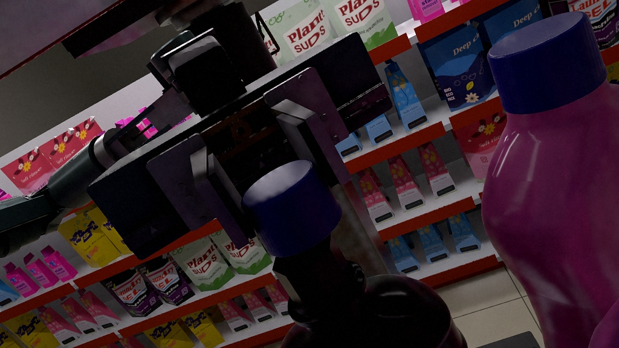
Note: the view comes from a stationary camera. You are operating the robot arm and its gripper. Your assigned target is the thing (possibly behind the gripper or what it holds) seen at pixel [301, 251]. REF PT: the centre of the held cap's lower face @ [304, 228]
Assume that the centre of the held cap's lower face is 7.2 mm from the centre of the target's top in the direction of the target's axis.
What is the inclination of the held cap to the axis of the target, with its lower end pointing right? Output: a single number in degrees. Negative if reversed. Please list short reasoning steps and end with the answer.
Lower end at [304, 228]
10 mm back along its center line: [289, 204]
If it were straight, that would be at [289, 204]
The difference has a component of 0.2 px left
At about 3.09 px/mm, that's 0.2 / 3.09 = 0.1 mm
Its top leans asin(0.1 / 10) = 1° that way, so its lower end points right
So: 1
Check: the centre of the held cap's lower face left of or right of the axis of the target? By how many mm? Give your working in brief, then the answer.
Lower end at [304, 228], target at [301, 251]
Gap along the axis ≈ 7.2 mm
Pushed straight on, it lands at [313, 244]
Its miss has a component of 14.2 px right
Scale that way ≈ 2.97 px/mm
Offset = 14.2 / 2.97 = 4.8 mm
So: right, 4.8 mm
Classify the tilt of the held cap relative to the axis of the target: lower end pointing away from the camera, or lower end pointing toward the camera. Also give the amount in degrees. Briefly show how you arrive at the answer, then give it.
If it were straight, the held cap would be seen about 64° from end-on
It's seen about 64° from end-on
Its top leans 64 - 64 = 0°
So: 0 degrees
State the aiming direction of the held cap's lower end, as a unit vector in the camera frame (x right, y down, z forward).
[0.46, 0.82, 0.34]
